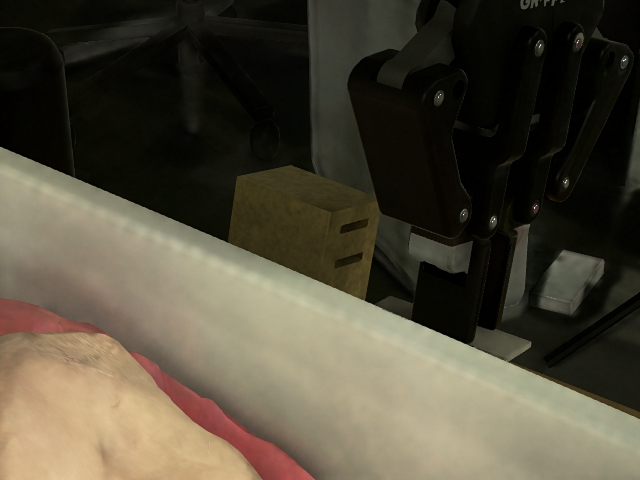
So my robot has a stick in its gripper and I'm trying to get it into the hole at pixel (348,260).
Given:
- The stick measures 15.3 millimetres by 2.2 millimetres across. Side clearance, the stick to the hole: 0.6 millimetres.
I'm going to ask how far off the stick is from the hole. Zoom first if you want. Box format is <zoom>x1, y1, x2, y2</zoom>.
<zoom>220, 170, 490, 440</zoom>
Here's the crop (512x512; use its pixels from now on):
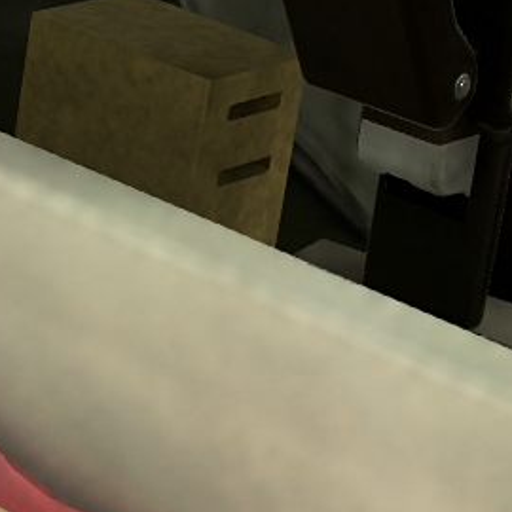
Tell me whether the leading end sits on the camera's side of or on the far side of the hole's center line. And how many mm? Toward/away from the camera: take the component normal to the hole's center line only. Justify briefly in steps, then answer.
Leading end at (303, 251), hole at (244, 171)
Gap along the axis ≈ 21.0 mm
Pushed straight in, it lands at (212, 213)
Its miss has a component of 13.3 px towards the camera
Scale that way ≈ 2.86 px/mm
Offset = 13.3 / 2.86 = 4.7 mm
=> camera's side, 4.7 mm
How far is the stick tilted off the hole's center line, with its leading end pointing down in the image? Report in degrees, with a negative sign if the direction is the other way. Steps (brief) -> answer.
Leading end at (303, 251)
30 mm back along its center line: (441, 301)
If it were straight, that would be at (440, 308)
The difference has a component of 7.0 px up in the image
At about 5.71 px/mm, that's 7.0 / 5.71 = 1.2 mm
Its back end leans asin(1.2 / 30) = 2° that way, so its leading end points down in the image
=> 2
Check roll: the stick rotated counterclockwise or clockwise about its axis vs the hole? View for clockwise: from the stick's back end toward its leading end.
counterclockwise
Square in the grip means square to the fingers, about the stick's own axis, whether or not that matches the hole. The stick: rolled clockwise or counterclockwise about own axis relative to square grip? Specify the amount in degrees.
counterclockwise, 7°
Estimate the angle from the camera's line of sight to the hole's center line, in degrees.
58°
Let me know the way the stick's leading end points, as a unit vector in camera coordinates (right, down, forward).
[-0.79, -0.27, 0.56]
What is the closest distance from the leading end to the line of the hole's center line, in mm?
10.6 mm
